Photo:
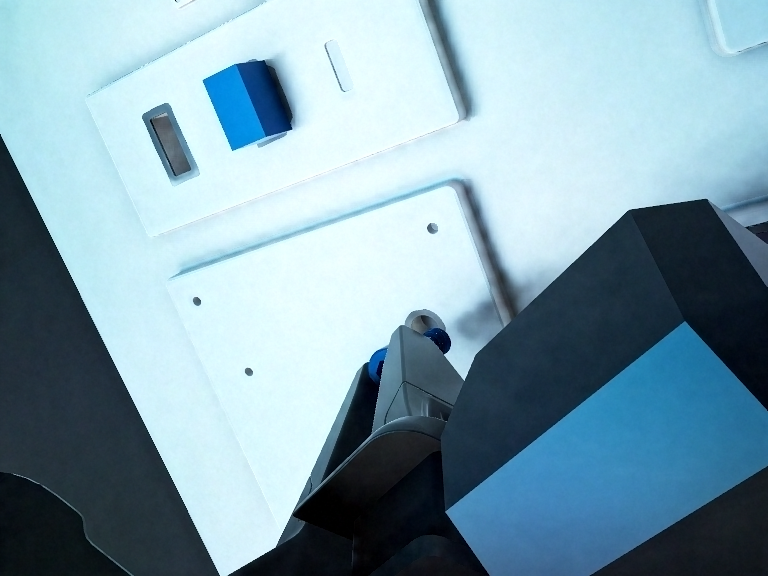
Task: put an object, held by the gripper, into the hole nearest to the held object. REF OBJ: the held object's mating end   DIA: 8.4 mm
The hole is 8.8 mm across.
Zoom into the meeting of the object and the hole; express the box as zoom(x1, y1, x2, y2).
zoom(400, 260, 540, 400)
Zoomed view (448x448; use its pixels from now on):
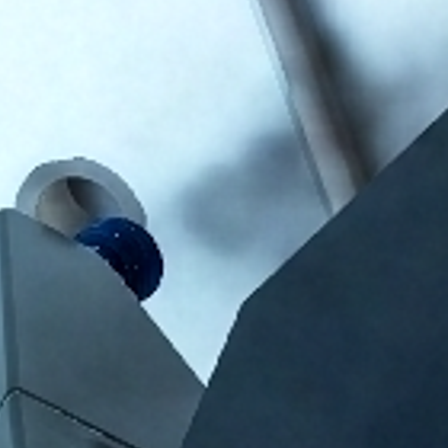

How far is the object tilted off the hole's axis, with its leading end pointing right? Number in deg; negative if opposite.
12

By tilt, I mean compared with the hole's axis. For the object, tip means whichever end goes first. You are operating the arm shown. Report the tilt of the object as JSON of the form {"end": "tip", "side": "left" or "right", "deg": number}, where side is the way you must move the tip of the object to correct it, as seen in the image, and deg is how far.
{"end": "tip", "side": "left", "deg": 12}

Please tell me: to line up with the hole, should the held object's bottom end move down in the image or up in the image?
down

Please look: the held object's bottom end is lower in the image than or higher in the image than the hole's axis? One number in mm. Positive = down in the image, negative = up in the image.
-2

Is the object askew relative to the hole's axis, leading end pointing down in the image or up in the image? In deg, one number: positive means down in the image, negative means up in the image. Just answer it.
6
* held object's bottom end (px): [123, 260]
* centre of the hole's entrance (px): [79, 219]
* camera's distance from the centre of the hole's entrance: 21.7 cm
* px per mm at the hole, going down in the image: 9.5

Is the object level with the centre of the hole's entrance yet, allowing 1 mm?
no
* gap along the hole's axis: 11 mm
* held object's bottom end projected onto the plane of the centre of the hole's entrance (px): [153, 214]
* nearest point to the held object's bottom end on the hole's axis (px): [45, 264]
